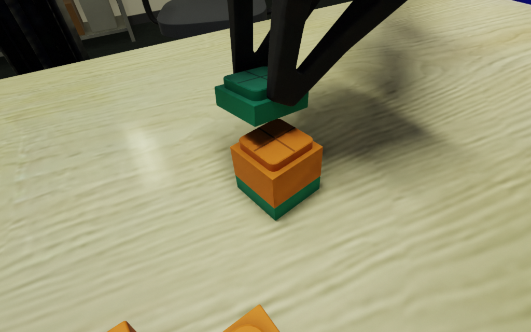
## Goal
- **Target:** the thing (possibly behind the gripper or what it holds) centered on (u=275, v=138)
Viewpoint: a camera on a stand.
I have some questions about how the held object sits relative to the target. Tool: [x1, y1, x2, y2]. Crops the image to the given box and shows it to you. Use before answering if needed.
[200, 60, 380, 240]
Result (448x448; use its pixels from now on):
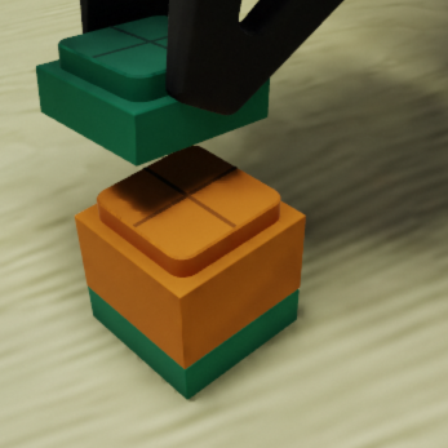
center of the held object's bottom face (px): (152, 114)
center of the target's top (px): (187, 195)
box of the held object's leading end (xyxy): [40, 74, 268, 166]
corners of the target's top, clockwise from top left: (88, 195), (193, 139), (289, 195), (180, 263)
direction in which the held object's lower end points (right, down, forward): [0.02, 0.83, 0.56]
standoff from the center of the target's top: 9.0 mm
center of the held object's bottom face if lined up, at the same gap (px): (185, 155)
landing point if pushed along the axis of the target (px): (155, 153)
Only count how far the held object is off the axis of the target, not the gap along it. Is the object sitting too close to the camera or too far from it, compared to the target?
Too far
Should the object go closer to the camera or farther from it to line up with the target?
Closer
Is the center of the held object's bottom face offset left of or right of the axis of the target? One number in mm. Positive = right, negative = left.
-5.6
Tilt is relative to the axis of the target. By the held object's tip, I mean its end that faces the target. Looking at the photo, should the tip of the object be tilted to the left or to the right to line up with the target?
To the right.
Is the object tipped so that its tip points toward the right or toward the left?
Its tip points toward the left.
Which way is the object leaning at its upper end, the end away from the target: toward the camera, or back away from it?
Back away from it
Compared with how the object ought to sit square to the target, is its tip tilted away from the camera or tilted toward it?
Toward it
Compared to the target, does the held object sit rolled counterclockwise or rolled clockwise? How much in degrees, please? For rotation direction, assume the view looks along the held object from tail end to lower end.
clockwise, 1 deg
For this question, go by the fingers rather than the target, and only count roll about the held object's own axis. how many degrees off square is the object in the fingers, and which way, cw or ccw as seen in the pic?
8° ccw
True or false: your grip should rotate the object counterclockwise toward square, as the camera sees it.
False
